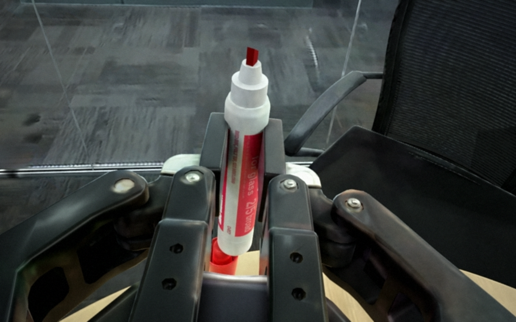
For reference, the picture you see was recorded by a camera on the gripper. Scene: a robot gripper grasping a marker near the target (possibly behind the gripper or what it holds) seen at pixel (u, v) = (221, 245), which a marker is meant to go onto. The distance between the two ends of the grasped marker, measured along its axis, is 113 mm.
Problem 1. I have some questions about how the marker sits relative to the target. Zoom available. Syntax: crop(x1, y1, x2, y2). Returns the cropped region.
crop(190, 190, 290, 290)
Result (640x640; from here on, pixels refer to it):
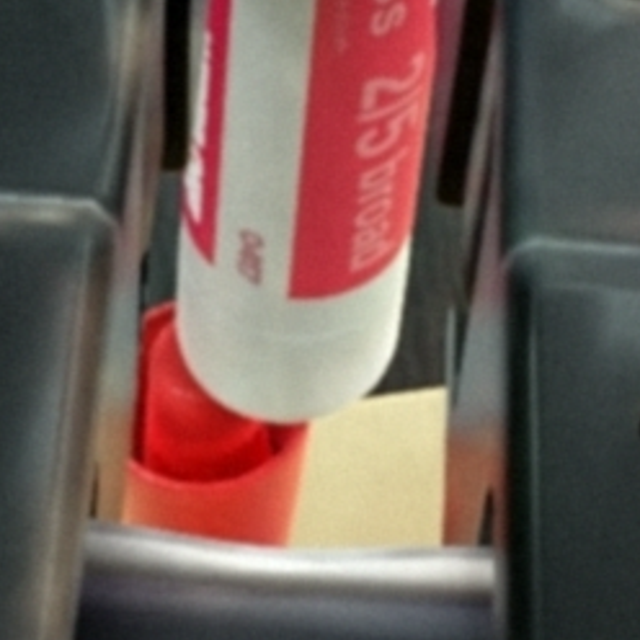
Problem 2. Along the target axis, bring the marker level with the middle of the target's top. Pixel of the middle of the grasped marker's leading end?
(286, 341)
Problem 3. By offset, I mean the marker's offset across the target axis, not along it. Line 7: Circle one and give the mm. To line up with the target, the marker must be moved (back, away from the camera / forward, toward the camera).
Forward, toward the camera, 0.9 mm
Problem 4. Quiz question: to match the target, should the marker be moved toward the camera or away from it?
Toward it
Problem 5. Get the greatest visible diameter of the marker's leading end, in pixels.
219 px
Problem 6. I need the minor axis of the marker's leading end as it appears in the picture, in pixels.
184 px
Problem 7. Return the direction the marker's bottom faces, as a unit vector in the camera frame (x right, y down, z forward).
[-0.10, 0.71, 0.69]
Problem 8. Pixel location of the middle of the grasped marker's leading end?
(286, 330)
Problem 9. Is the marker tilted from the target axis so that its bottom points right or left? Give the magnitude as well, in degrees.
Left, 3 degrees
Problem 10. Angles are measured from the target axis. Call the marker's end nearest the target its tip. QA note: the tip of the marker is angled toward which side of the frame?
Left
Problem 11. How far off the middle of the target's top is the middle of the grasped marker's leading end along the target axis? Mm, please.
1.6 mm
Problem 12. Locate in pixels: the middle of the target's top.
(203, 353)
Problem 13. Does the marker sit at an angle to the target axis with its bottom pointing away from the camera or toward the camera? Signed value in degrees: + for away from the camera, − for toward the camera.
1
